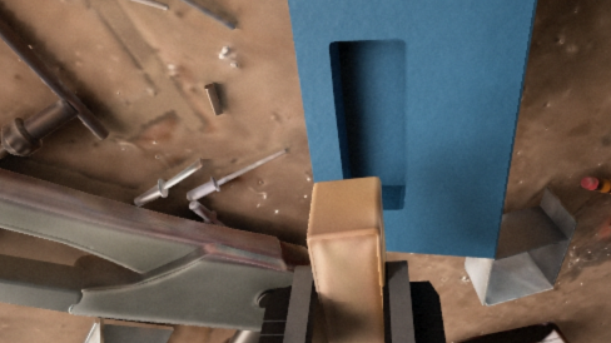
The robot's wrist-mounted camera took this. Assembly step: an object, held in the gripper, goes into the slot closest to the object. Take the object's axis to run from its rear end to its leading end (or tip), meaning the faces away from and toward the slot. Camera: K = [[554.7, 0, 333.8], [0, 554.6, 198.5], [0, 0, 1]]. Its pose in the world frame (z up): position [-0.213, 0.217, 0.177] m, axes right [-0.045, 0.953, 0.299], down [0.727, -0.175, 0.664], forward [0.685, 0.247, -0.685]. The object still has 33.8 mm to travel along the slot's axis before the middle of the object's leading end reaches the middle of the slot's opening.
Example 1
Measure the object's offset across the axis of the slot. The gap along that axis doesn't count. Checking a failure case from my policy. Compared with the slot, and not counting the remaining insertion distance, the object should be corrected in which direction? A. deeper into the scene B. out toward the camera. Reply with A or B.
B
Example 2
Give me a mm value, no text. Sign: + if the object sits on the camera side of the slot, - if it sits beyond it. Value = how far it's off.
-19
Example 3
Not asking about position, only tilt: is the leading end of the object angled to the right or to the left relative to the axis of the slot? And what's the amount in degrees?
6 degrees left
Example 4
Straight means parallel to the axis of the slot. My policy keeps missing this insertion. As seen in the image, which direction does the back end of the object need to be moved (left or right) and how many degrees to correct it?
Left, 6 degrees
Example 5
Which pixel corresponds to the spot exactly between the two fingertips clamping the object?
[354, 306]
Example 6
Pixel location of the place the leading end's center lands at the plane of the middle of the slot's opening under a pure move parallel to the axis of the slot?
[371, 183]
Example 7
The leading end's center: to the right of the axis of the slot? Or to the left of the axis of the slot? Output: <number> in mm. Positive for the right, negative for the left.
+3
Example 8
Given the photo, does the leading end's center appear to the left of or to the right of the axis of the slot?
Right
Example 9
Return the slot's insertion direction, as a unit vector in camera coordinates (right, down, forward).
[0.17, -0.67, 0.72]
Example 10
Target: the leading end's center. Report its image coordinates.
[357, 261]
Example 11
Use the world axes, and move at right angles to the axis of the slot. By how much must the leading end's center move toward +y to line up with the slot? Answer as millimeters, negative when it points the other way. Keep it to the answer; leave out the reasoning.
-2
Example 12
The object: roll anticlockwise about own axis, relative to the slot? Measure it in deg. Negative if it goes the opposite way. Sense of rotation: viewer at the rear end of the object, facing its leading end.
+2
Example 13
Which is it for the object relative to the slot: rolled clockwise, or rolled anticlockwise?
Anticlockwise
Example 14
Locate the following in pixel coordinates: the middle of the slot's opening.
[371, 135]
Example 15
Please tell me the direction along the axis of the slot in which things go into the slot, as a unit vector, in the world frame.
[0.00, 0.46, -0.89]
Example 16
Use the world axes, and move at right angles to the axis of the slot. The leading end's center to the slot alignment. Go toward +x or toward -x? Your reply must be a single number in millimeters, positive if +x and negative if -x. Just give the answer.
-19
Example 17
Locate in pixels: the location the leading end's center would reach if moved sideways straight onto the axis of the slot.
[355, 212]
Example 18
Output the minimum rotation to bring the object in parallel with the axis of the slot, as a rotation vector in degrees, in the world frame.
[7, 4, 2]
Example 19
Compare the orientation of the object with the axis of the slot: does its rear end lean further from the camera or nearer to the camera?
Nearer
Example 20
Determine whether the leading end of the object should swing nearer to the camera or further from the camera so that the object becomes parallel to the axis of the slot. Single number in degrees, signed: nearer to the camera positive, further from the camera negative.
+5
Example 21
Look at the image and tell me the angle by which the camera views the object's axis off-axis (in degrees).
45
